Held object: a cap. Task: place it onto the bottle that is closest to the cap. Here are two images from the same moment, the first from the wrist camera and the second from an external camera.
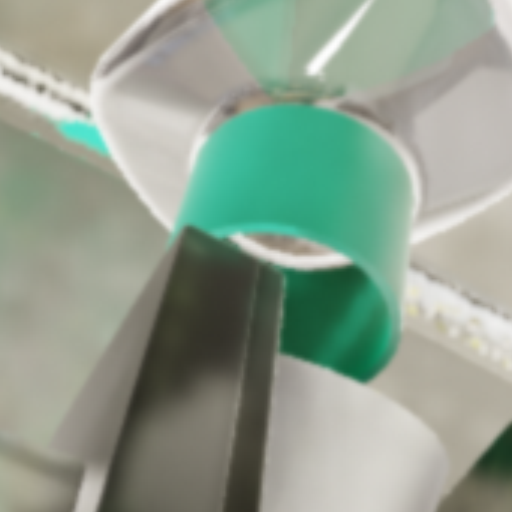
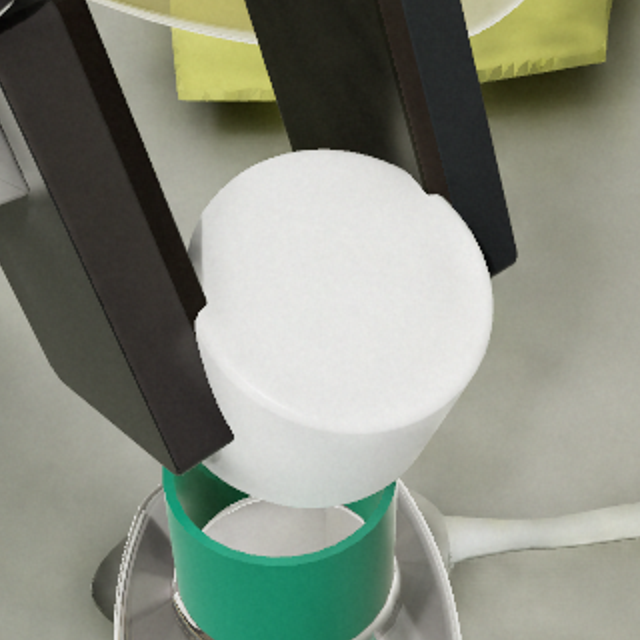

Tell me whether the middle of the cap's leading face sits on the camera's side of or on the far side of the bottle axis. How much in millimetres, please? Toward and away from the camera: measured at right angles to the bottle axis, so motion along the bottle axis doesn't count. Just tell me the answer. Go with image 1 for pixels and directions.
far side, 0.4 mm
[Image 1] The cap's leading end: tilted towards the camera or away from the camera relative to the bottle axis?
towards
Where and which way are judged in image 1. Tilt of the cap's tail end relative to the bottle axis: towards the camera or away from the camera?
away
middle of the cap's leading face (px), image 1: (300, 421)
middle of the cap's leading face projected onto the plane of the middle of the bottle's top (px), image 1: (316, 330)
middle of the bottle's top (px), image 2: (281, 469)
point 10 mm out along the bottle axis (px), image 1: (256, 414)
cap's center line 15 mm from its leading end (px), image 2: (338, 301)
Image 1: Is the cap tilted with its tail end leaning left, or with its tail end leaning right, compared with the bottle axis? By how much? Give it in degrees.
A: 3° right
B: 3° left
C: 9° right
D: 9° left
D
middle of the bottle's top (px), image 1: (276, 318)
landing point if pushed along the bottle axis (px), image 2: (305, 445)
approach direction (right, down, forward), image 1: [0.16, -0.75, 0.64]
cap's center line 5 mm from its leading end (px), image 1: (278, 481)
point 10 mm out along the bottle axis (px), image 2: (277, 396)
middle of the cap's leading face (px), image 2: (303, 376)
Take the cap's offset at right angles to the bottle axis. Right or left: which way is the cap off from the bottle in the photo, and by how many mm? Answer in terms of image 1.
Right, 3.3 mm
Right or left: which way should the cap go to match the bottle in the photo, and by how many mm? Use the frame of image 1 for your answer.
Left, 3.3 mm
